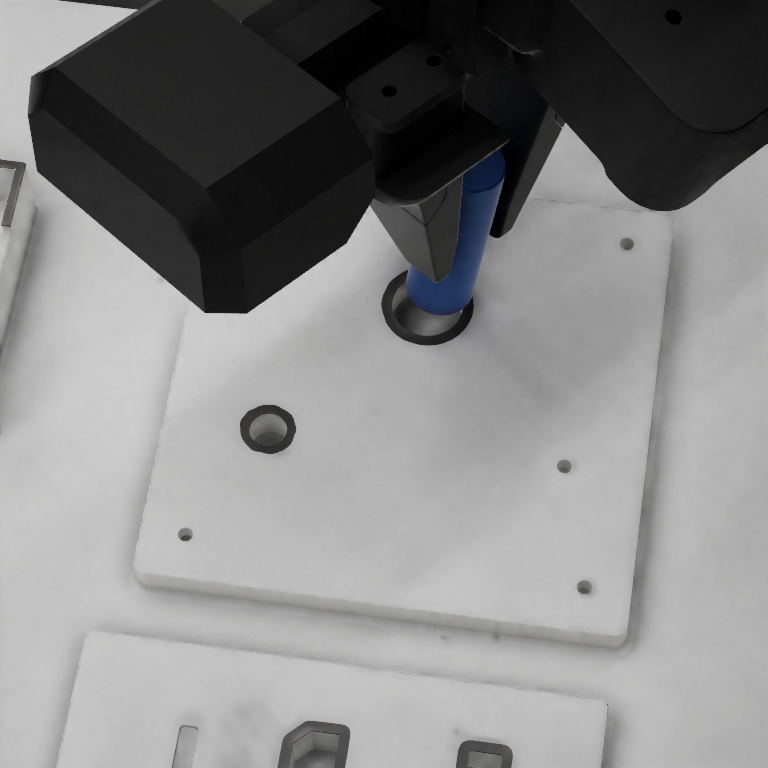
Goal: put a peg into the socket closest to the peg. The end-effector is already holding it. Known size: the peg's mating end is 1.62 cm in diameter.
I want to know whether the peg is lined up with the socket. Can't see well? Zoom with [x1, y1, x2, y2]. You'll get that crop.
[320, 150, 560, 390]
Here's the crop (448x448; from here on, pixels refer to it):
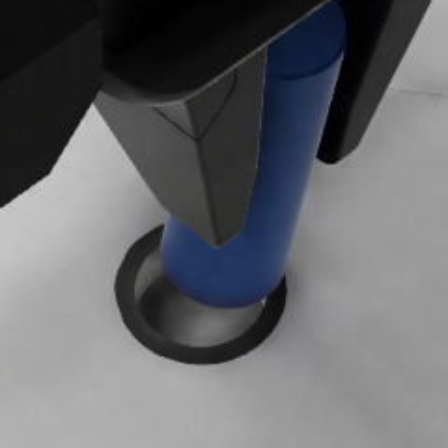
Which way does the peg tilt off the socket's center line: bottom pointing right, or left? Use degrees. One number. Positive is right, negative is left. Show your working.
Bottom at (222, 257)
30 mm back along its center line: (253, 122)
If it were straight, that would be at (224, 132)
The difference has a component of 29.1 px right
At about 8.27 px/mm, that's 29.1 / 8.27 = 3.5 mm
Its tail end leans asin(3.5 / 30) = 7° that way, so its bottom points left
So: -7
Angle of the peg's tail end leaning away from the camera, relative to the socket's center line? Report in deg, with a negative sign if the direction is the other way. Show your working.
If it were straight, the peg would be seen about 30° from end-on
It's seen about 34° from end-on
Its tail end leans 34 - 30 = 4° away from the camera, so its bottom points toward the camera
So: 4
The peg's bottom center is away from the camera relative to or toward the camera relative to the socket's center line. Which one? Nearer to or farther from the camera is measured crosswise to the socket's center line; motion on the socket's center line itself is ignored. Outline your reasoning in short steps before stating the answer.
Bottom at (222, 257), socket at (200, 289)
Gap along the axis ≈ 2.1 mm
Pushed straight in, it lands at (222, 265)
Its miss has a component of 23.4 px away from the camera
Scale that way ≈ 6.85 px/mm
Offset = 23.4 / 6.85 = 3.4 mm
So: away
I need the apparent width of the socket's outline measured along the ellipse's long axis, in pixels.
133 px
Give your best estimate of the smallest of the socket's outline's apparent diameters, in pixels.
114 px
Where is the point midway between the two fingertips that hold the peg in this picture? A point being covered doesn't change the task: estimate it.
(259, 171)
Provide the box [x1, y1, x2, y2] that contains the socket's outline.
[134, 232, 266, 346]
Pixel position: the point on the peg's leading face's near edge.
(222, 311)
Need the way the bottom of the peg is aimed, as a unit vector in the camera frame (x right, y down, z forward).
[-0.11, 0.51, 0.85]
